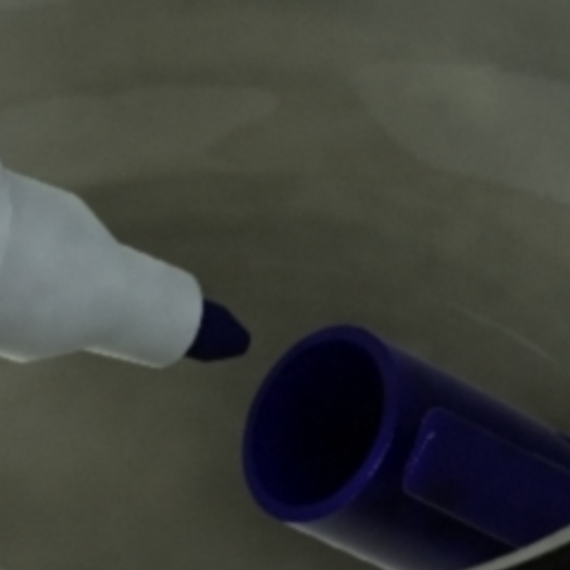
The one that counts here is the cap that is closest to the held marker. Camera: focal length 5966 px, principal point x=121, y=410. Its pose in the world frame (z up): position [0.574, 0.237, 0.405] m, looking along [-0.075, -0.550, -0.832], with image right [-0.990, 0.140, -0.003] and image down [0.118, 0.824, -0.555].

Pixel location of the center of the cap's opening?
x=317, y=422
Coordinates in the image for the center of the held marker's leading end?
x=246, y=344
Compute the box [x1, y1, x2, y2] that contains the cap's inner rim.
[252, 339, 384, 506]
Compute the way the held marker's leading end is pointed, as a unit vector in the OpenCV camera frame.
[0.75, 0.24, 0.61]
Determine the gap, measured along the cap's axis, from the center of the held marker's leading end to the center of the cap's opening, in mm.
16 mm
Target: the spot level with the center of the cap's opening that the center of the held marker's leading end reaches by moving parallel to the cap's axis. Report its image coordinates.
x=387, y=414
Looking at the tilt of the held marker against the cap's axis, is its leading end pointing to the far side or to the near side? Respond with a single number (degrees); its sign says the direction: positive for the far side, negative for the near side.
-3
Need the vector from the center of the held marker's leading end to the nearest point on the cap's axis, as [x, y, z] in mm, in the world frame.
[4.7, -2.9, -4.4]
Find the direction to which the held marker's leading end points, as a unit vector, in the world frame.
[-0.76, -0.03, -0.65]
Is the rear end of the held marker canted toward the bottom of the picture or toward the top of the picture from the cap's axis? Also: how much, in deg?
Down, 6°
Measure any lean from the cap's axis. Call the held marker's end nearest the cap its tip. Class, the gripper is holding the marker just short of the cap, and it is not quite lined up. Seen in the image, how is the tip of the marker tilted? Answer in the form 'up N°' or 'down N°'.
up 6°
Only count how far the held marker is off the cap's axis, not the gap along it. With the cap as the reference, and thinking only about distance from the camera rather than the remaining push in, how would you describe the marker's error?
Closer to the camera than the target
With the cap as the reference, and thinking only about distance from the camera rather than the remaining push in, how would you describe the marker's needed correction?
Further from the camera
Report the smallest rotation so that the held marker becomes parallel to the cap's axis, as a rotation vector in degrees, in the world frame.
[1, -7, -1]
